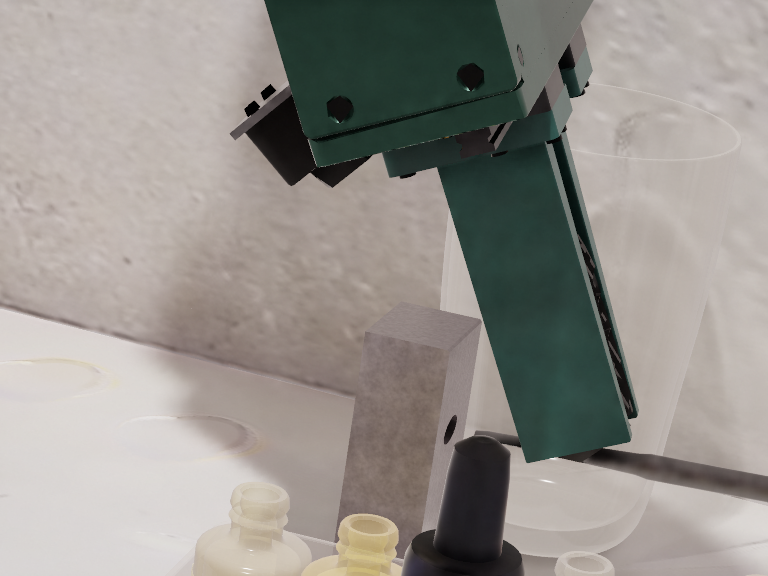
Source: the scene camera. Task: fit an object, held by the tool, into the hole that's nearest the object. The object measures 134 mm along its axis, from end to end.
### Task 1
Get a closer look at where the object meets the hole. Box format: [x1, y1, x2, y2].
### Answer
[410, 370, 510, 470]
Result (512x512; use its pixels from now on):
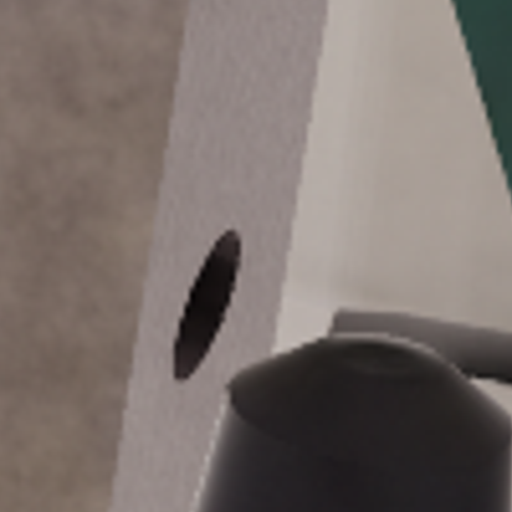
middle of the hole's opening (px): (206, 305)
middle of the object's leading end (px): (332, 325)
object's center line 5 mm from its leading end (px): (441, 346)
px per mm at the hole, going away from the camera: 4.6
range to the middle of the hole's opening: 63.3 cm
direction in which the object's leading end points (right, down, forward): [-0.97, -0.18, 0.13]
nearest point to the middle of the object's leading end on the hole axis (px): (350, 339)
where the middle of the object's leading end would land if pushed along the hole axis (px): (187, 291)
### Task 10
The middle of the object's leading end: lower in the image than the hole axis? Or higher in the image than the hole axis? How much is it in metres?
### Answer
higher, 0.0004 m
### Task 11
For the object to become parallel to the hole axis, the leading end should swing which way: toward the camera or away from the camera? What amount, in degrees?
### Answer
away, 6.3 deg
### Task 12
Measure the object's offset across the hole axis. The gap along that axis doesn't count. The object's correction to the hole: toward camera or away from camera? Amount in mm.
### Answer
Away from camera, 4.7 mm.
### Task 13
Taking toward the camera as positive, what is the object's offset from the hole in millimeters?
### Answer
4.7 mm
